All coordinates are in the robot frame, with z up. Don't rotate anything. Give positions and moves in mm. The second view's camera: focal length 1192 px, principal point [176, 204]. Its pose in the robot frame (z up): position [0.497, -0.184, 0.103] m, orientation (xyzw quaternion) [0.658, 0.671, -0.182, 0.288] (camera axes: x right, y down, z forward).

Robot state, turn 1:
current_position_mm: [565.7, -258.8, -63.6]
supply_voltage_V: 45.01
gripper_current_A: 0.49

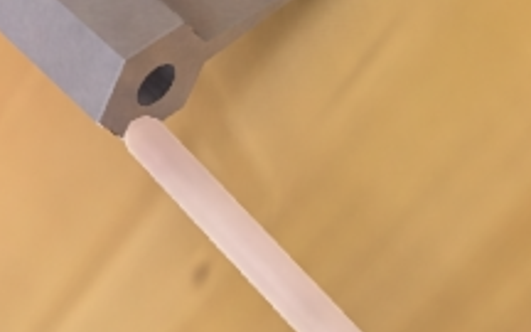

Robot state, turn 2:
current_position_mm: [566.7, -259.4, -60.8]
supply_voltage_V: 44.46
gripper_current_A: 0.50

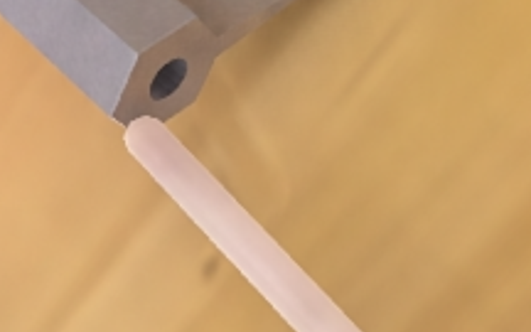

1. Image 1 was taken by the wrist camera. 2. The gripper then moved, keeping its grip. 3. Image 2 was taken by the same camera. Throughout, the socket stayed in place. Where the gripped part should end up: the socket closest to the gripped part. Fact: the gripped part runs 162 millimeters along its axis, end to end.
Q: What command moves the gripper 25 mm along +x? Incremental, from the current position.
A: [25.0, 0.0, 0.0]
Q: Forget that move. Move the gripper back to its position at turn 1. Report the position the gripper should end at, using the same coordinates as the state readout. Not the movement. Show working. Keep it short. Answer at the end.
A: Now at [566.7, -259.4, -60.8]
Move by [-1.0, 0.6, -2.8]
x: 566.7 - 1.0 = 565.7
y: -259.4 + 0.6 = -258.8
z: -60.8 - 2.8 = -63.6
=> [565.7, -258.8, -63.6]
